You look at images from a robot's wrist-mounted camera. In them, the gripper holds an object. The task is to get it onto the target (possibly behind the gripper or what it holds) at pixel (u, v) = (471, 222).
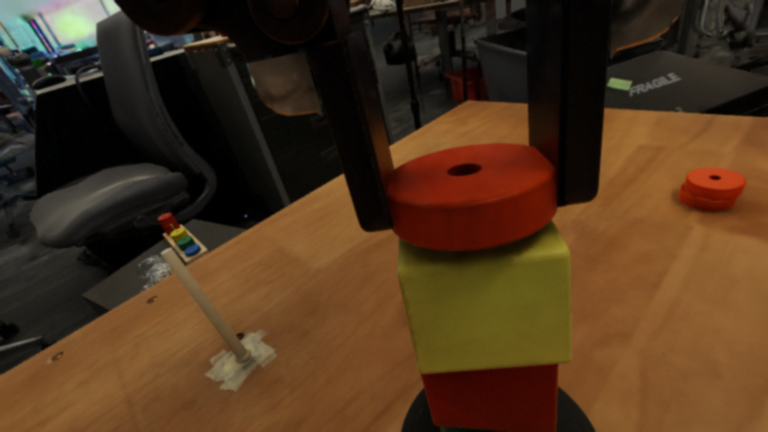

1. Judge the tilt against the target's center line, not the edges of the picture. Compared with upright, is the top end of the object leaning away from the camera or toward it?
away
